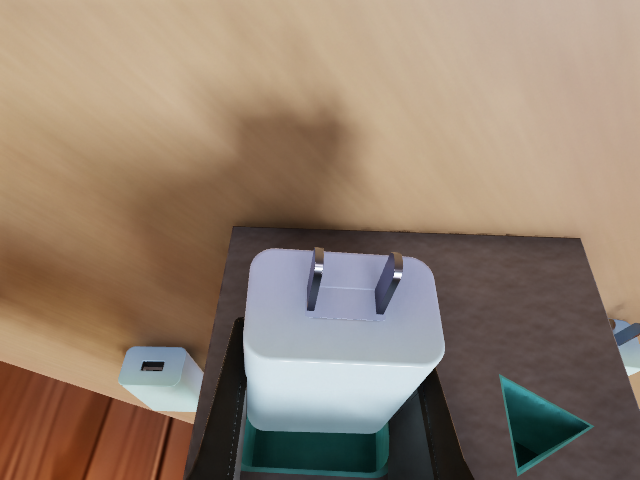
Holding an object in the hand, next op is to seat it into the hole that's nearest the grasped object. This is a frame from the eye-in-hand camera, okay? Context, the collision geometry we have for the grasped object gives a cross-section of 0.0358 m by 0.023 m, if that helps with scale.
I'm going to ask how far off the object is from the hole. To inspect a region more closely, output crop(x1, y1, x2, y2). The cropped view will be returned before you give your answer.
crop(130, 120, 490, 480)
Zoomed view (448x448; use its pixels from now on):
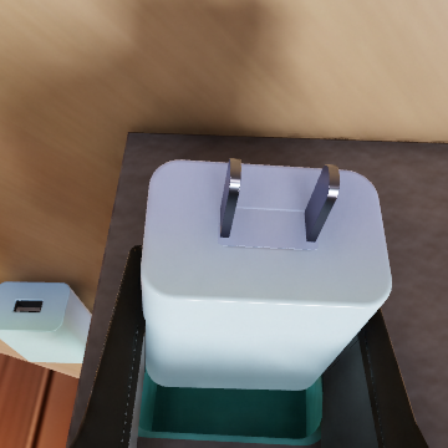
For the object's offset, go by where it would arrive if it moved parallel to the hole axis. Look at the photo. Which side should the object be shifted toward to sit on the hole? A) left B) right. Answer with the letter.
A
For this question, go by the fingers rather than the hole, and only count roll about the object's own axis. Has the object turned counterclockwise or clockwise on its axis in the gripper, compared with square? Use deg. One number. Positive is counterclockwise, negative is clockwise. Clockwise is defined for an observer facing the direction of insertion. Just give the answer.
-1
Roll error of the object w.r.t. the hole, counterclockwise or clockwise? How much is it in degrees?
counterclockwise, 3°
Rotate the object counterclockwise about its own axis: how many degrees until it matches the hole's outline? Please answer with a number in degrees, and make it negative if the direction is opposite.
-3
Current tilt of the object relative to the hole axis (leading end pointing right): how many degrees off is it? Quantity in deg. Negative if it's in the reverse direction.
-7
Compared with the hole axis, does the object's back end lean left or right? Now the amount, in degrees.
right, 7°
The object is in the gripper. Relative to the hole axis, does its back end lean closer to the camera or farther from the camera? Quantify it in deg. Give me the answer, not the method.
closer, 1°
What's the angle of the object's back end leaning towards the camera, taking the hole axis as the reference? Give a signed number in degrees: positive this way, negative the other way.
1
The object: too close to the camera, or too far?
Too far
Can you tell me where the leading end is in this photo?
[233, 332]
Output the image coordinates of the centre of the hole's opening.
[227, 364]
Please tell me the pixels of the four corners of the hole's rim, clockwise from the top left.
[144, 298], [318, 306], [323, 440], [124, 430]
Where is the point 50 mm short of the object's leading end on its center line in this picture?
[270, 220]
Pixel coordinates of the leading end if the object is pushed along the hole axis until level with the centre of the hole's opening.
[233, 347]
